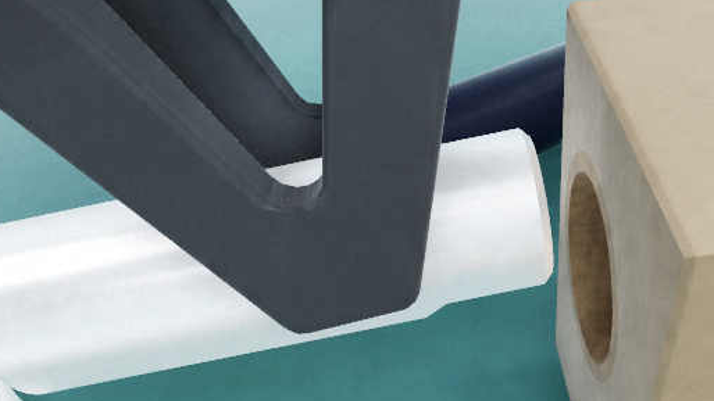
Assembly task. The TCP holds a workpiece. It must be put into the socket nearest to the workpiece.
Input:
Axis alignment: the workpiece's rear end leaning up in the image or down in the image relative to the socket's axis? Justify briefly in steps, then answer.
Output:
Leading end at (539, 207)
50 mm back along its center line: (132, 289)
If it were straight, that would be at (118, 262)
The difference has a component of 28.2 px down in the image
At about 8.7 px/mm, that's 28.2 / 8.7 = 3.2 mm
Its rear end leans asin(3.2 / 50) = 4° that way, so its leading end points up in the image
Answer: down
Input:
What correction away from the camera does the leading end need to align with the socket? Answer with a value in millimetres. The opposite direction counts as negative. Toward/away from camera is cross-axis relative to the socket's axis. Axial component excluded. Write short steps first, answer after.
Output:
Leading end at (539, 207), socket at (587, 270)
Gap along the axis ≈ 4.1 mm
Pushed straight in, it lands at (573, 202)
Its miss has a component of 8.1 px farther from the camera
Scale that way ≈ 1.7 px/mm
Offset = 8.1 / 1.7 = 4.8 mm
Answer: -4.8
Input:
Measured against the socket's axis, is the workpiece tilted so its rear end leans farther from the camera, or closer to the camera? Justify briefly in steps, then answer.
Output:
If it were straight, the workpiece would be seen about 82° from end-on
It's seen about 84° from end-on
Its rear end leans 84 - 82 = 2° farther from the camera, so its leading end points closer to the camera
Answer: farther
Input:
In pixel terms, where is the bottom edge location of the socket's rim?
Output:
(596, 363)
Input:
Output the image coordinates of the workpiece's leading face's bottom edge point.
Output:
(551, 282)
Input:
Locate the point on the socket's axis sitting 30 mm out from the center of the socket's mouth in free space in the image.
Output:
(326, 305)
